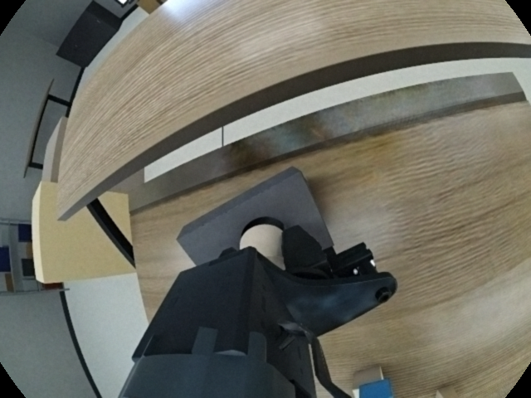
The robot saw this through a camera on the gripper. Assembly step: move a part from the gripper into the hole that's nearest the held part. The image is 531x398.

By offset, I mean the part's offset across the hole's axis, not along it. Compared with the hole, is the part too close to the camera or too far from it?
Too close
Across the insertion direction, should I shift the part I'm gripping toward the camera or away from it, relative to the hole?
I should shift it away from the camera.
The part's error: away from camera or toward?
Toward the camera.
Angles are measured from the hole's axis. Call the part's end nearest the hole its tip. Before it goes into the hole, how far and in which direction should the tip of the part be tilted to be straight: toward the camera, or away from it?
5° away from the camera
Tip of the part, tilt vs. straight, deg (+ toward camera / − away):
5°
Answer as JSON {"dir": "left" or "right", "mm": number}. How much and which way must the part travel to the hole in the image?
{"dir": "right", "mm": 1.4}
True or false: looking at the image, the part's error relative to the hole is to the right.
False
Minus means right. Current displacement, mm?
1.4 mm
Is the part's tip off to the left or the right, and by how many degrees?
The right, 6°
